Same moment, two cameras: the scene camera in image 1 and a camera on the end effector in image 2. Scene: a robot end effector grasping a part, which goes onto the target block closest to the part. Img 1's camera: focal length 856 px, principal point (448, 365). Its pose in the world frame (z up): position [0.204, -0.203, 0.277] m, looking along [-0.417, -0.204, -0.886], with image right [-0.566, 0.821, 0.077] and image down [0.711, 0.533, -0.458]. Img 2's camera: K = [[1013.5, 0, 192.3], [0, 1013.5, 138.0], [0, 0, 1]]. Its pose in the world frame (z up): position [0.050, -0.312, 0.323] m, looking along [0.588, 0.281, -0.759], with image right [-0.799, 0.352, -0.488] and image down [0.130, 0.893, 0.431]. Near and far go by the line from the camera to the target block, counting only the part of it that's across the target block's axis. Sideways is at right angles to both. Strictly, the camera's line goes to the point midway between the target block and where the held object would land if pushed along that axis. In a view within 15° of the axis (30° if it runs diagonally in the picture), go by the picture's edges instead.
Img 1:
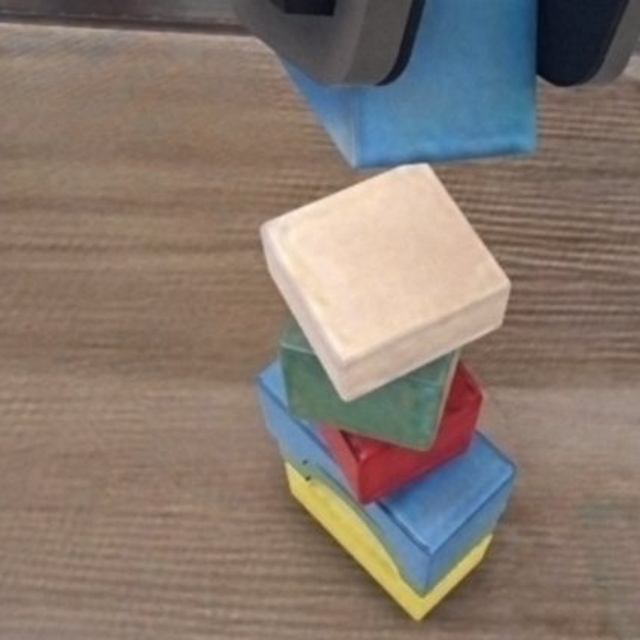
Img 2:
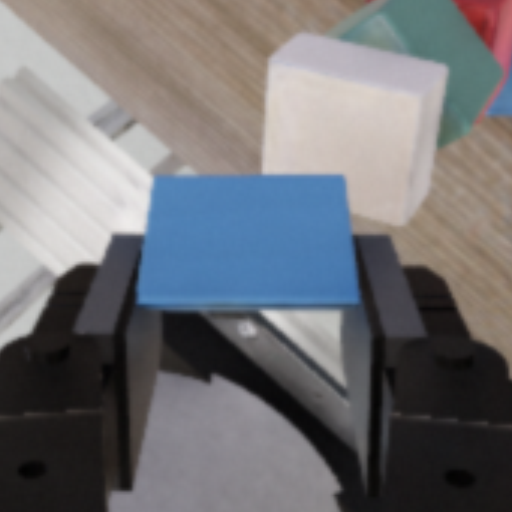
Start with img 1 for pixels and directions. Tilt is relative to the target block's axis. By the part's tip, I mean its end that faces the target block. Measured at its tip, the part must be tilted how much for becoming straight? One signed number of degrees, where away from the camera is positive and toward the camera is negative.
+10.0°
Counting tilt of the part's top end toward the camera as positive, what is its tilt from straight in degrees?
-10.0°
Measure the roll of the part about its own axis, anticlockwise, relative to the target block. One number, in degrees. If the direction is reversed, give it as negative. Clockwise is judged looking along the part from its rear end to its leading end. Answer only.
2.4
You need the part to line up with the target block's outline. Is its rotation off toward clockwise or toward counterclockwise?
It's off toward counterclockwise.
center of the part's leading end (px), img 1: (389, 76)
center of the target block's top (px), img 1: (385, 251)
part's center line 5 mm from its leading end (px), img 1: (407, 42)
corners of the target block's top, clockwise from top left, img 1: (255, 221), (423, 153), (516, 281), (341, 364)
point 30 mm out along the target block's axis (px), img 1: (388, 114)
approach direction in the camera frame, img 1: [-0.08, 0.46, 0.89]
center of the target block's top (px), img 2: (335, 144)
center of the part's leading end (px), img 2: (250, 241)
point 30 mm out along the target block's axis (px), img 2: (266, 223)
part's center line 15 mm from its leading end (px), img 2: (249, 305)
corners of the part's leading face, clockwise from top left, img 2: (153, 170), (346, 169), (340, 306), (165, 306)
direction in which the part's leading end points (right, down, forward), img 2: [0.06, -0.56, 0.83]
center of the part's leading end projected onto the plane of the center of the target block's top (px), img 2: (336, 143)
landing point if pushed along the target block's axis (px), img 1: (385, 250)
